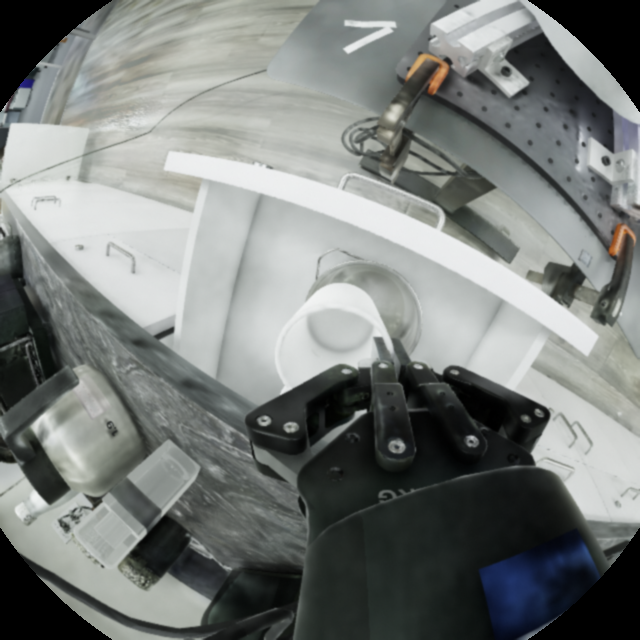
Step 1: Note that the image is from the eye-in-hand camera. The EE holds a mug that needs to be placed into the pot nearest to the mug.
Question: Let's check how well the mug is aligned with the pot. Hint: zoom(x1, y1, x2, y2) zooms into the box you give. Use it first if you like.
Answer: zoom(160, 160, 440, 440)
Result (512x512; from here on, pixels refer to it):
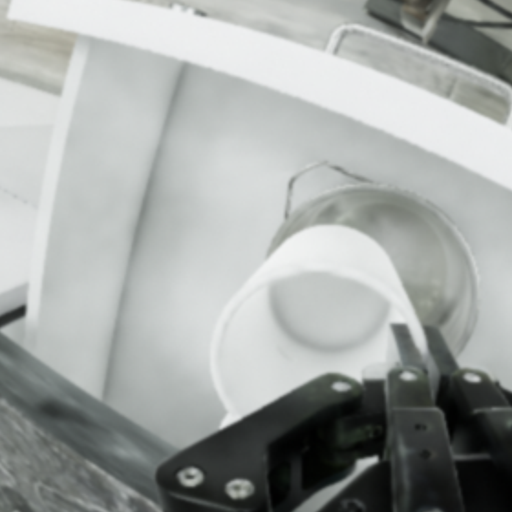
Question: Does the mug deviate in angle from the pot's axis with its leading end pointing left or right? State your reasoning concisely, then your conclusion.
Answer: Leading end at (330, 290)
50 mm back along its center line: (324, 331)
If it were straight, that would be at (300, 328)
The difference has a component of 22.8 px right
At about 2.52 px/mm, that's 22.8 / 2.52 = 9.0 mm
Its tail end leans asin(9.0 / 50) = 10° that way, so its leading end points left
Answer: Left
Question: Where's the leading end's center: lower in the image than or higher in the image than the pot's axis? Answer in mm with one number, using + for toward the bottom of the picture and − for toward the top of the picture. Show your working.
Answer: Leading end at (330, 290), pot at (367, 296)
Gap along the axis ≈ 28.4 mm
Pushed straight in, it lands at (342, 275)
Its miss has a component of 18.6 px toward the top of the picture
Scale that way ≈ 1.78 px/mm
Offset = 18.6 / 1.78 = 10.4 mm
Answer: -10.4
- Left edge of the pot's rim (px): (268, 286)
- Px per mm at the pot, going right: 1.8
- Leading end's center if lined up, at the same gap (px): (358, 313)
